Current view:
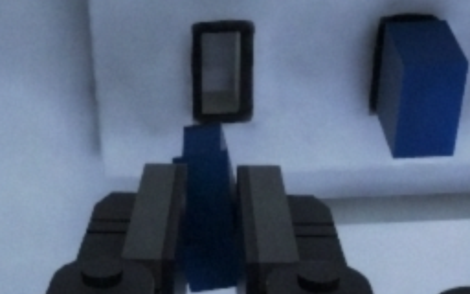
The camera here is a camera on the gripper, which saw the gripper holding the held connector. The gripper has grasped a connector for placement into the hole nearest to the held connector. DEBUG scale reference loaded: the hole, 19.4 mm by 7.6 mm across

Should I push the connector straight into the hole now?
Not yet. Tilt the connector's back end 4.2 deg right, pivoting on its leading end. Twist it 11.3 deg clockwise, as seen from its back end. Shift the connector 3.6 mm right and 2.6 mm closer to the camera. Then push it straight in.
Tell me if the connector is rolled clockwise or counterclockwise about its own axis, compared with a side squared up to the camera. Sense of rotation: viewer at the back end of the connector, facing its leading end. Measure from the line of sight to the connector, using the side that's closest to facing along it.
Counterclockwise
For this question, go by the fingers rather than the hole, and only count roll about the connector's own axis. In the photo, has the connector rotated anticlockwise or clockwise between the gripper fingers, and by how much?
It has rotated 11.7° anticlockwise between the fingers.
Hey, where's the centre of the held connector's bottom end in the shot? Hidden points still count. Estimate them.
(212, 164)
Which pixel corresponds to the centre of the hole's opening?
(220, 75)
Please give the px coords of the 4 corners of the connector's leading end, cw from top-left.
(183, 126), (220, 120), (240, 201), (205, 206)
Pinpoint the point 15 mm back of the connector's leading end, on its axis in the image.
(212, 221)
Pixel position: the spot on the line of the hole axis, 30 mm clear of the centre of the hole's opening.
(234, 172)
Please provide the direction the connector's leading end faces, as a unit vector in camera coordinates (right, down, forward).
[0.04, -0.56, 0.83]
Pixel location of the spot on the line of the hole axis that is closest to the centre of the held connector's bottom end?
(231, 151)
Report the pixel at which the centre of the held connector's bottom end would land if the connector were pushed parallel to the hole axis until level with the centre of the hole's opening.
(204, 88)
